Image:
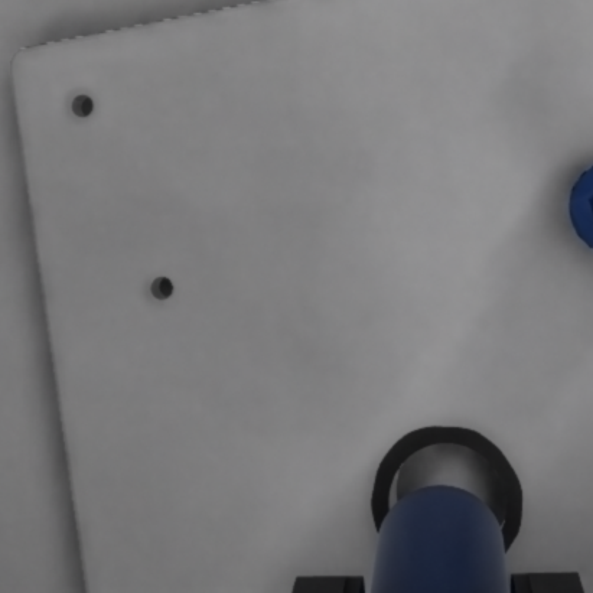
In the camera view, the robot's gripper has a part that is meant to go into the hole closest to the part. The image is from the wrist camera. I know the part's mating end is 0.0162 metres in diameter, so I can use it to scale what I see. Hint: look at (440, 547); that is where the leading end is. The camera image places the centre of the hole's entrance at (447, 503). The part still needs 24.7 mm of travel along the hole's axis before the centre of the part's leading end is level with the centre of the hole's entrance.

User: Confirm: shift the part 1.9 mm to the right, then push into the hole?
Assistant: No. That move goes the wrong way. Swing the part's back end 6° to the left and 6° toward the top of the picture, pivoting on its leading end. Move the part 1.9 mm to the left. Then slide it straight in.
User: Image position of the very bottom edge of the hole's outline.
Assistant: (447, 565)
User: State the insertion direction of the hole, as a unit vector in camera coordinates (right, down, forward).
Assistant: [0.11, 0.09, 0.99]
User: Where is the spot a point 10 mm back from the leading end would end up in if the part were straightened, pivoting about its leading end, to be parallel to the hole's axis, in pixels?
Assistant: (430, 568)
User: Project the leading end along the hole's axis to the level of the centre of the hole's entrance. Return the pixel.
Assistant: (460, 504)
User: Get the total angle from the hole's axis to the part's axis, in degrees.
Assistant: 8
